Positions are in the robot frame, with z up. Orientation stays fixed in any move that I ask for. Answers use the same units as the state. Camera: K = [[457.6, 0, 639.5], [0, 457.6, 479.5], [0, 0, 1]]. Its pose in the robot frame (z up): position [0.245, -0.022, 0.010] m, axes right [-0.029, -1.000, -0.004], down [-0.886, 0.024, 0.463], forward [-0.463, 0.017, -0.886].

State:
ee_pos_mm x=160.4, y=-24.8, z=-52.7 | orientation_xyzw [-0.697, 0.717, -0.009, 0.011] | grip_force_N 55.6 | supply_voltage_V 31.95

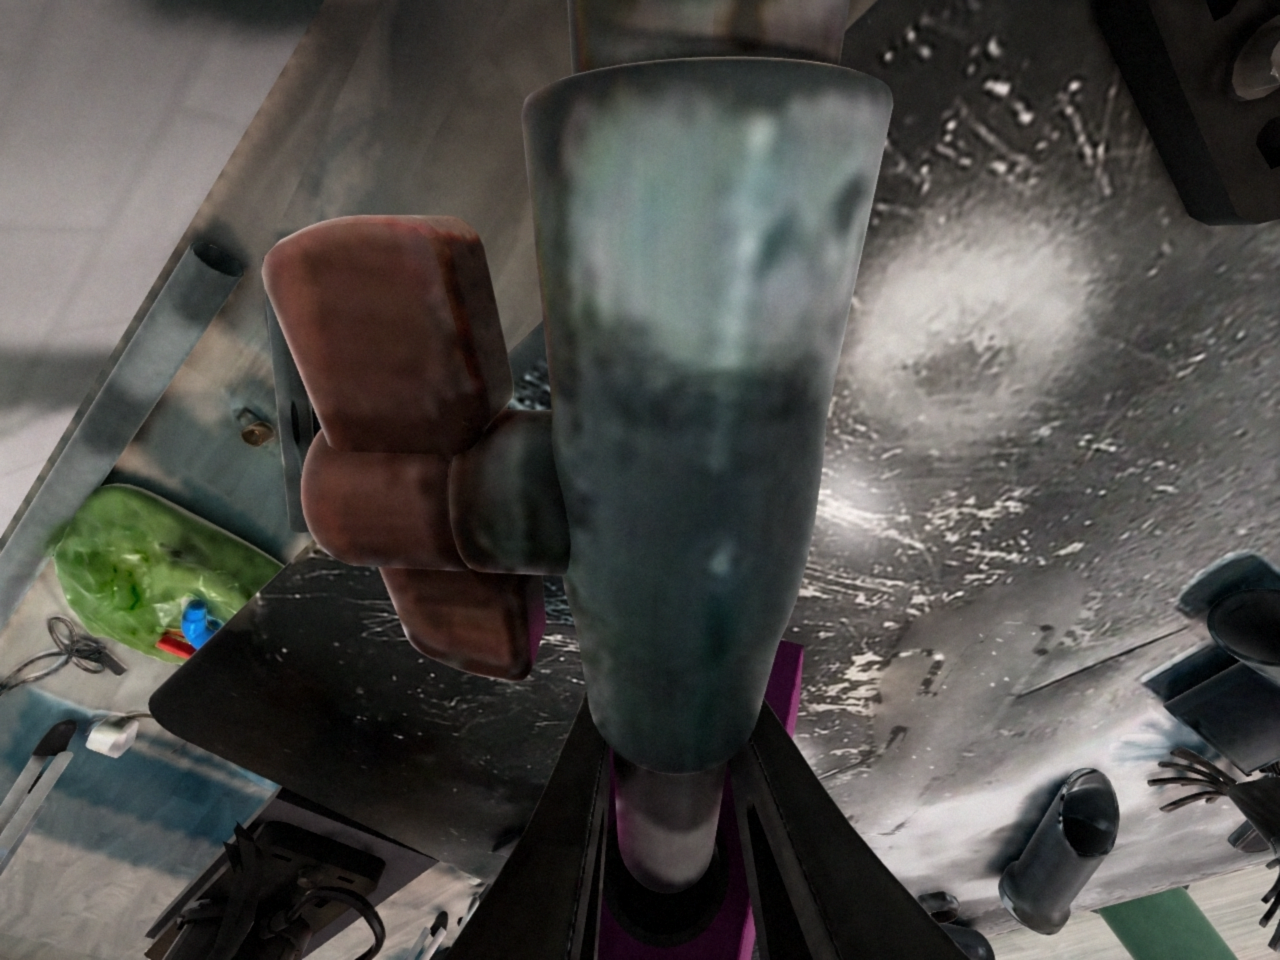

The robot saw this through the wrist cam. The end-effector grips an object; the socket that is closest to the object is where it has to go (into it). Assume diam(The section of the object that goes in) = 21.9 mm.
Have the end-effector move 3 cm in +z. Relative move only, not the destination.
x=0.0, y=0.0, z=30.0
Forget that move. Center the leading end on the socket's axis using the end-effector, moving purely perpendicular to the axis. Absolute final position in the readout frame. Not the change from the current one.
x=160.3, y=-23.8, z=-49.1
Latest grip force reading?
55.6 N
